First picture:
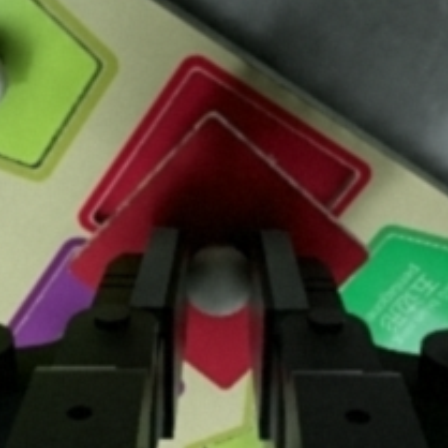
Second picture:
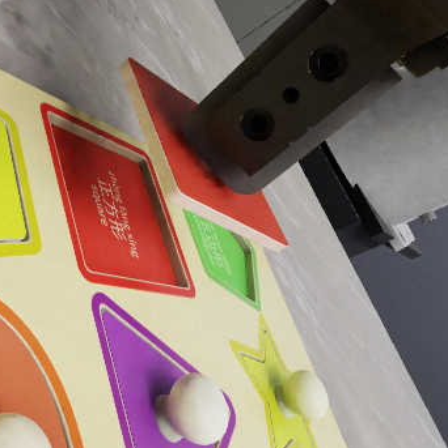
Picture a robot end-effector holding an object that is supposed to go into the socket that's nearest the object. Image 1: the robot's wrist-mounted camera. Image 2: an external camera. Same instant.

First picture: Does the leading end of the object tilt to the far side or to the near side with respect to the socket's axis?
Far side

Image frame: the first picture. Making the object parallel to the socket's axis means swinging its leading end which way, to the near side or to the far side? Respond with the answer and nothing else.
Near side

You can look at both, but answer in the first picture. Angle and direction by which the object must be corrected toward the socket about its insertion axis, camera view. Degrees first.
8° counterclockwise

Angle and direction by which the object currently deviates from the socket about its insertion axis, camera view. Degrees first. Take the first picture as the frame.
8° clockwise

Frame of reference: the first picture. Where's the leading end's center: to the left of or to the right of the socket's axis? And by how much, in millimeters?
0.6 mm left

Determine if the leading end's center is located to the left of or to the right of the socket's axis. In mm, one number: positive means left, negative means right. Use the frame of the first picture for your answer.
0.6
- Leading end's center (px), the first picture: (219, 255)
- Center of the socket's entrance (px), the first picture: (223, 196)
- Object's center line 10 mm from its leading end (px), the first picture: (219, 278)
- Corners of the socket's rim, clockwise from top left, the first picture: (194, 66), (360, 173), (247, 308), (88, 219)
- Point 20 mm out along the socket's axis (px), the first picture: (222, 243)
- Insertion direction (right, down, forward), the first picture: [-0.02, -0.46, 0.89]
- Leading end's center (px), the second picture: (198, 159)
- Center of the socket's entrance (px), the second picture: (121, 203)
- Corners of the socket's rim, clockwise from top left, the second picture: (47, 110), (145, 157), (190, 288), (86, 270)
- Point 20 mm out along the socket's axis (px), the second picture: (184, 165)
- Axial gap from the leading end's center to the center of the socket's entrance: 24.1 mm
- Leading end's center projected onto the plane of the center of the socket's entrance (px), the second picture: (121, 205)
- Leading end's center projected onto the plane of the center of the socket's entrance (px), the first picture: (220, 197)

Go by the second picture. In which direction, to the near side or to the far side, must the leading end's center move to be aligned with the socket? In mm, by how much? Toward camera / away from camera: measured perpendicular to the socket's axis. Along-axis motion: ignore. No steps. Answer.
0.6 mm to the far side
